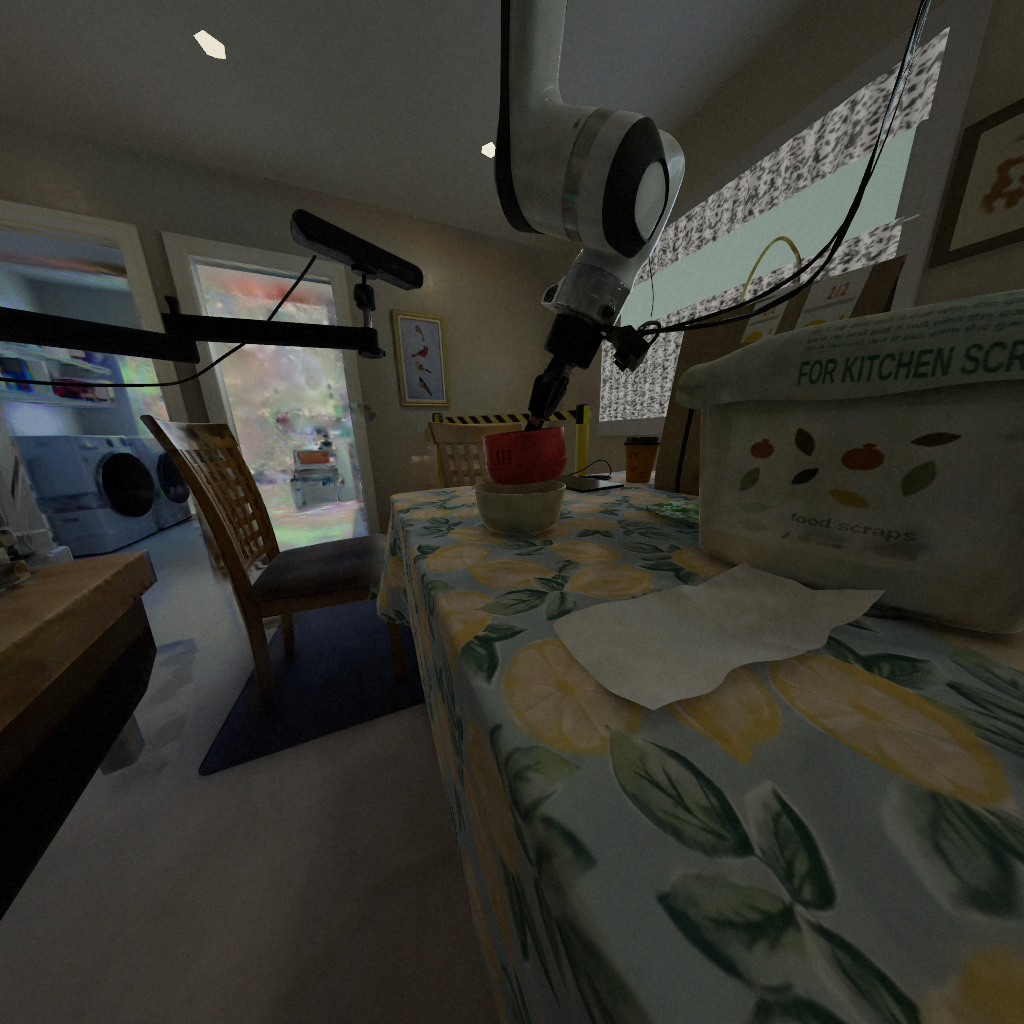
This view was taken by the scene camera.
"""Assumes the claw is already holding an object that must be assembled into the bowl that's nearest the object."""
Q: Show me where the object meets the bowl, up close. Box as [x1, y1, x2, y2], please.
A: [420, 370, 630, 580]
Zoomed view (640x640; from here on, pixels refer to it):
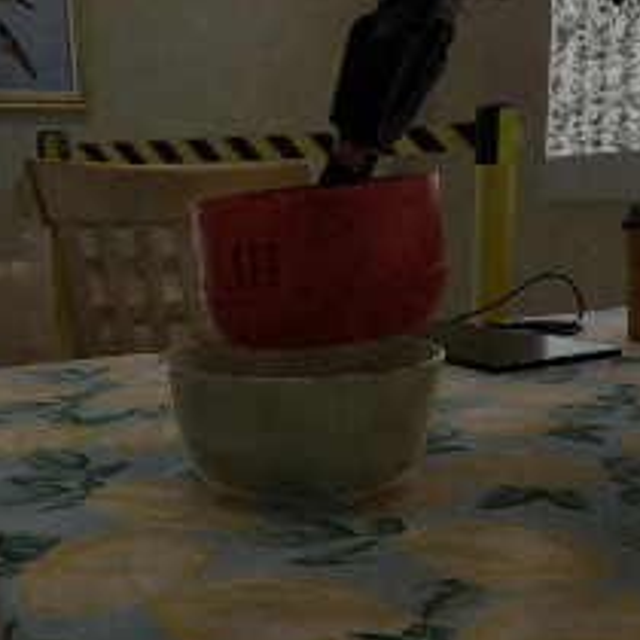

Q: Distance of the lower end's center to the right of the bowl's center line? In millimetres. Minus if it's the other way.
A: 13.3

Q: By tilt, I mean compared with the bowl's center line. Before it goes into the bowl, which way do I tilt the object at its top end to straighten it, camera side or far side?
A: Far side

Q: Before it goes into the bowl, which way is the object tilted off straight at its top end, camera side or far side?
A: Camera side

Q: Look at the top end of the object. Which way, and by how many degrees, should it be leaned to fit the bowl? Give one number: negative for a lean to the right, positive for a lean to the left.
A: -5°

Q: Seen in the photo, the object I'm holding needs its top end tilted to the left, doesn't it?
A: No

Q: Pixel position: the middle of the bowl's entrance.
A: (300, 352)

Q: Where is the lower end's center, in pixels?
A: (326, 328)

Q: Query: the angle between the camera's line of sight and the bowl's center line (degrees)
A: 81

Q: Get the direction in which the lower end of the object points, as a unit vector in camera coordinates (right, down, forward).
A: [0.11, 0.96, 0.27]

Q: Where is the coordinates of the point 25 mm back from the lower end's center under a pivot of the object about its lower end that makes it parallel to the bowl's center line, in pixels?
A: (325, 278)

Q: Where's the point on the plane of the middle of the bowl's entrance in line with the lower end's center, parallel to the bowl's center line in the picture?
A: (327, 352)
